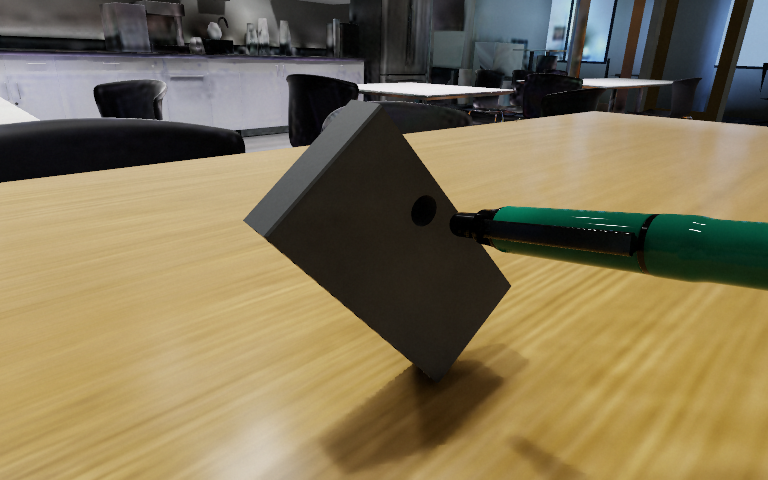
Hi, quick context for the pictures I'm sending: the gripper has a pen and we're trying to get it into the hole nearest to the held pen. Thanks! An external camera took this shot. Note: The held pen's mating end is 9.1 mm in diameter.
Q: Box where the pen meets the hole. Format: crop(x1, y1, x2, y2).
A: crop(370, 120, 580, 330)
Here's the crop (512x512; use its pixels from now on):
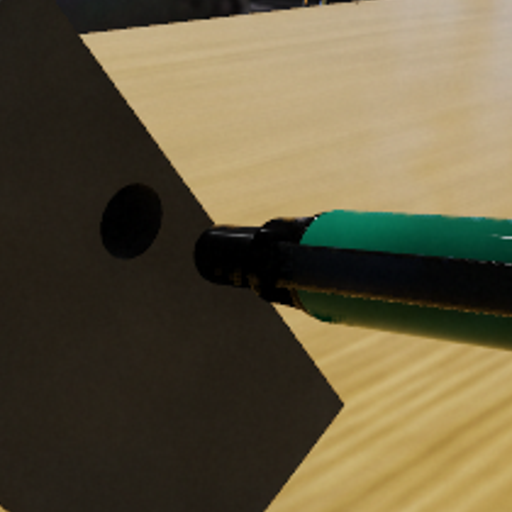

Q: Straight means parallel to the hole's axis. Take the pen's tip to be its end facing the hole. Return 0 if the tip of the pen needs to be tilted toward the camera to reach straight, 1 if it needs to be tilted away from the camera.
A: 0

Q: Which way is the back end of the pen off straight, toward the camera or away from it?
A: Toward the camera, by 5.1°.

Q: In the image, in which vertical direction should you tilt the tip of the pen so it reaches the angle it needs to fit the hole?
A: Up

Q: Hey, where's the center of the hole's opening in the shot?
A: (131, 221)

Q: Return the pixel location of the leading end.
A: (208, 253)

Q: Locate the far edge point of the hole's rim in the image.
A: (158, 232)

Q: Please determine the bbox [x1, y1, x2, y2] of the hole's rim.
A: [100, 183, 162, 259]

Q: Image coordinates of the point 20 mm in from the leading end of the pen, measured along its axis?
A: (346, 267)

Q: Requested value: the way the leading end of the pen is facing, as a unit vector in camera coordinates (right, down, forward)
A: [-0.56, -0.10, 0.82]

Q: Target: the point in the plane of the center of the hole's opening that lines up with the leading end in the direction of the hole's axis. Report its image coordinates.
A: (129, 221)

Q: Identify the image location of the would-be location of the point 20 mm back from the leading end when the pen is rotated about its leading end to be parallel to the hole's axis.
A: (344, 308)
